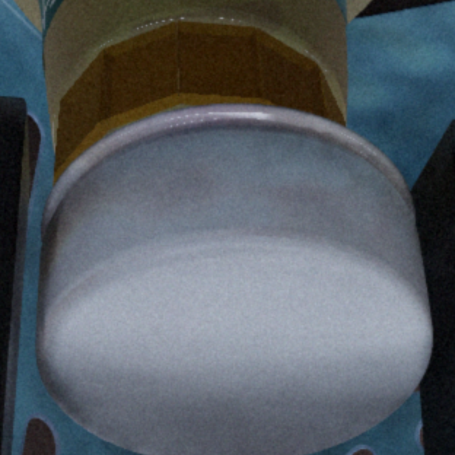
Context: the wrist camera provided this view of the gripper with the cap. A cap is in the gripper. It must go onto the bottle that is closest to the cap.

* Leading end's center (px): (228, 233)
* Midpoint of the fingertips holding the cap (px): (230, 115)
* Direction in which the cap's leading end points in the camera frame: [-0.03, -0.72, 0.69]
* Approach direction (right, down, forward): [-0.03, -0.65, 0.76]
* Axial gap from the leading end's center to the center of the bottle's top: 3.2 mm
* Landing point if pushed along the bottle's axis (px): (226, 212)

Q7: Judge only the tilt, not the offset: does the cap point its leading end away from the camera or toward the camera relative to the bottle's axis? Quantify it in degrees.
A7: Toward, 5.9°

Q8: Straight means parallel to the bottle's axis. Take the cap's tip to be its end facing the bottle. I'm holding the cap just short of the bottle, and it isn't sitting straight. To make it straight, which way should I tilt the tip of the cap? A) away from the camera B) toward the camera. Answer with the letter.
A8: A

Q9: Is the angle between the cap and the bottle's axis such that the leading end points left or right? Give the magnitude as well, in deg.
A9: Right, 0.6°
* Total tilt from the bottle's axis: 5.9°
